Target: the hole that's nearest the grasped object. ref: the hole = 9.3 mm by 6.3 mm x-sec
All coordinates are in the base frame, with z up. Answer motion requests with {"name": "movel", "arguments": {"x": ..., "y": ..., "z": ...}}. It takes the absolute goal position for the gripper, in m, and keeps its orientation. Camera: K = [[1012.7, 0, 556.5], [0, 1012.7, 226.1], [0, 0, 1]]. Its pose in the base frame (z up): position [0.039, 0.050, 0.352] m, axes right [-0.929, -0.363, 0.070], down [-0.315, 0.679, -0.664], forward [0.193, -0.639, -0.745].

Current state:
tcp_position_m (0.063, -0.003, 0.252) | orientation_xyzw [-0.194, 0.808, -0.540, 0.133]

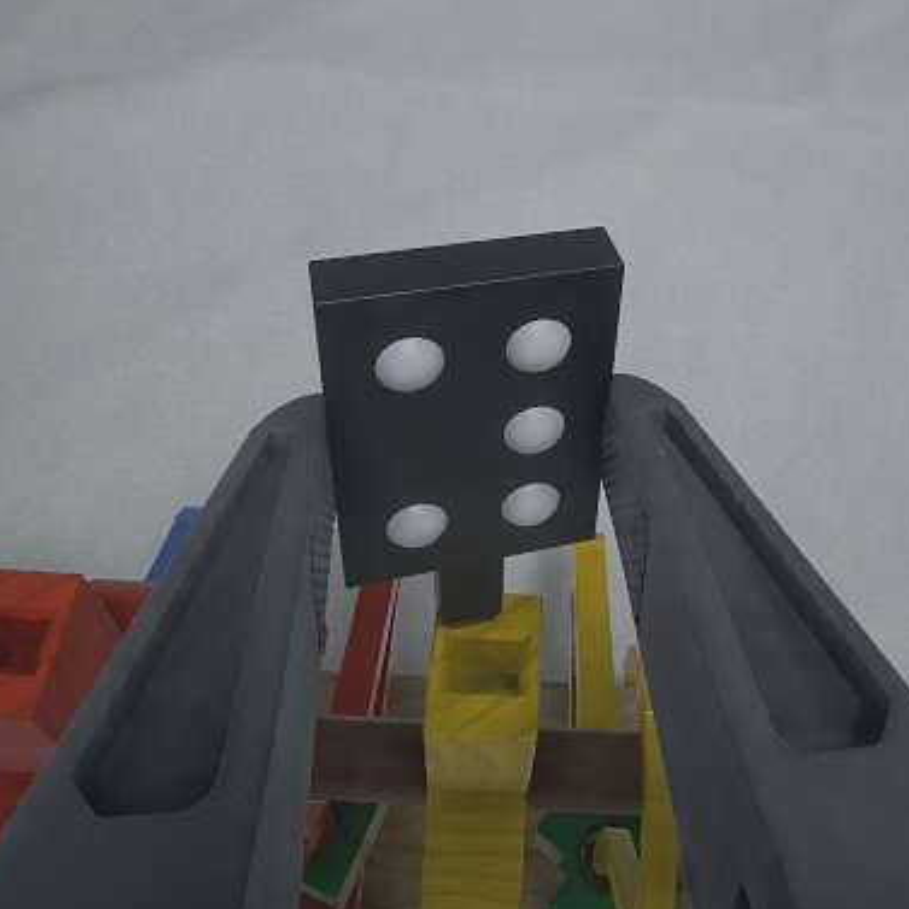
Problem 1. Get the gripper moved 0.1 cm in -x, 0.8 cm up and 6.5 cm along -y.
{"name": "movel", "arguments": {"x": 0.062, "y": -0.068, "z": 0.260}}

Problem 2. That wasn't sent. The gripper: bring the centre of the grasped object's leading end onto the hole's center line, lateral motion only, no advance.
{"name": "movel", "arguments": {"x": 0.059, "y": 0.000, "z": 0.252}}
